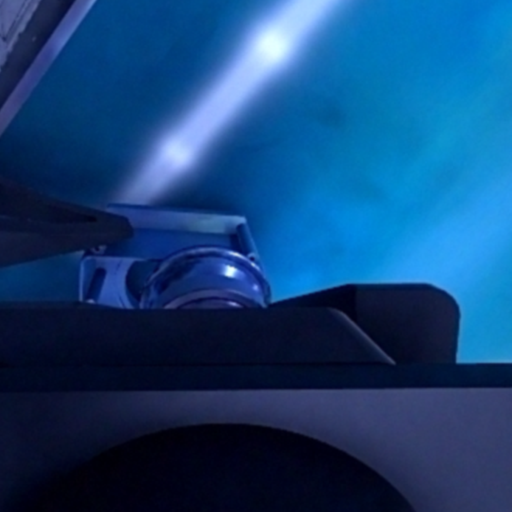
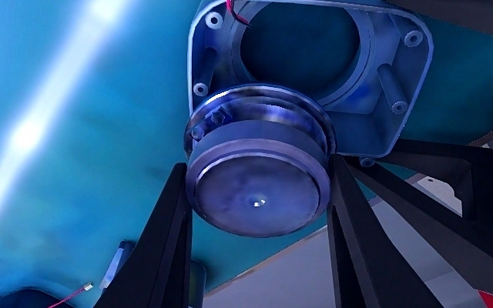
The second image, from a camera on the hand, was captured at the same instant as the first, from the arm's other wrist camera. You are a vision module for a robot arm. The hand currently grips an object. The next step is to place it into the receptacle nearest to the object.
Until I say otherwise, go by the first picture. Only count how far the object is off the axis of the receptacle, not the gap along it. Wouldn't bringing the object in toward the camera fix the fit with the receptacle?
No

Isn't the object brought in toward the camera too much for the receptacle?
Yes

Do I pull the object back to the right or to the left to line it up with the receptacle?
left

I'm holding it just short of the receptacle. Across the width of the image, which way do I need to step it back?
To the left.
